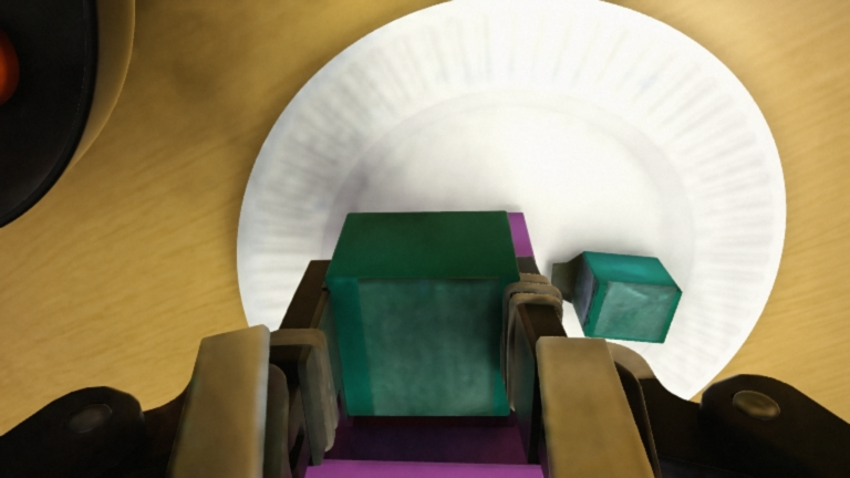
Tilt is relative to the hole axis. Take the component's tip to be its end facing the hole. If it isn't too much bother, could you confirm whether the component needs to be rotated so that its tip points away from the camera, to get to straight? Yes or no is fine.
No
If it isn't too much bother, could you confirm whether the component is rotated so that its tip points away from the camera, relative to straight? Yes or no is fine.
Yes
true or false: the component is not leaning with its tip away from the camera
false
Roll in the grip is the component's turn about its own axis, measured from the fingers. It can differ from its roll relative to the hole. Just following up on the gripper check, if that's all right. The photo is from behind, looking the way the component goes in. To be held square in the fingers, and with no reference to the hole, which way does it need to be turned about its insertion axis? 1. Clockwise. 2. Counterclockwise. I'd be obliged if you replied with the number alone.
2
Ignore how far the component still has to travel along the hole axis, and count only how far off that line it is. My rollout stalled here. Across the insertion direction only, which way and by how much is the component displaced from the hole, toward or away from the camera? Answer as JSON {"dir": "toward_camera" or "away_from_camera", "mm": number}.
{"dir": "toward_camera", "mm": 2.3}
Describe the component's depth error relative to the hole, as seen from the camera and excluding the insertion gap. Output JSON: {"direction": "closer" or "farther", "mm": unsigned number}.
{"direction": "closer", "mm": 2.3}
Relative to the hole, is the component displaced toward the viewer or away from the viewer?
Toward the viewer
